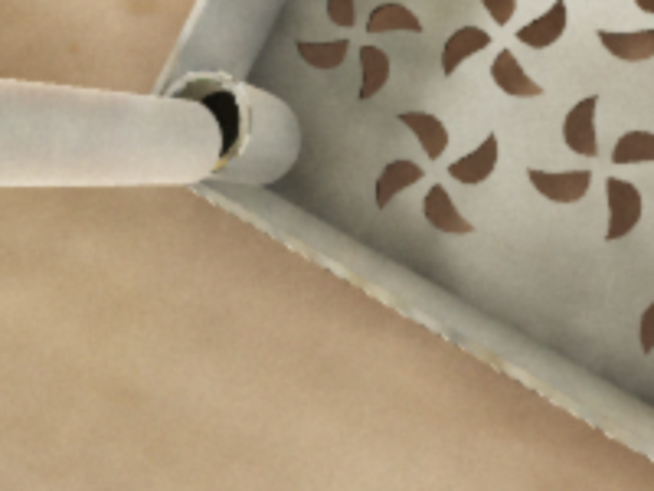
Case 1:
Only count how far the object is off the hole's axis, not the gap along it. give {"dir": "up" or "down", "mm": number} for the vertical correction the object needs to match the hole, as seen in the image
{"dir": "up", "mm": 3.5}
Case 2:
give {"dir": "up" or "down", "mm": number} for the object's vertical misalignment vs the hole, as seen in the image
{"dir": "down", "mm": 3.5}
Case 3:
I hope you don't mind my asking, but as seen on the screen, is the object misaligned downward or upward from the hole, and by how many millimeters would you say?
Downward, 3.5 mm
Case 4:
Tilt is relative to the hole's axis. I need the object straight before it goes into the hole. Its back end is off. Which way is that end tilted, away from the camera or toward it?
Away from the camera.
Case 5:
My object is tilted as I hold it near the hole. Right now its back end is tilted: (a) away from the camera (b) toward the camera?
a
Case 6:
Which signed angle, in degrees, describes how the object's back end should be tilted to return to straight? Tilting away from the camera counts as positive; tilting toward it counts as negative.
-7°
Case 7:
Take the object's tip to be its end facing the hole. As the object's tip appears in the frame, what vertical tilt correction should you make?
Tip tilted down
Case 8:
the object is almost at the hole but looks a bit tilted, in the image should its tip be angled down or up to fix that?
its tip should be angled down.
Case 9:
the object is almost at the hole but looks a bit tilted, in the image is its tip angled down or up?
its tip is angled up.
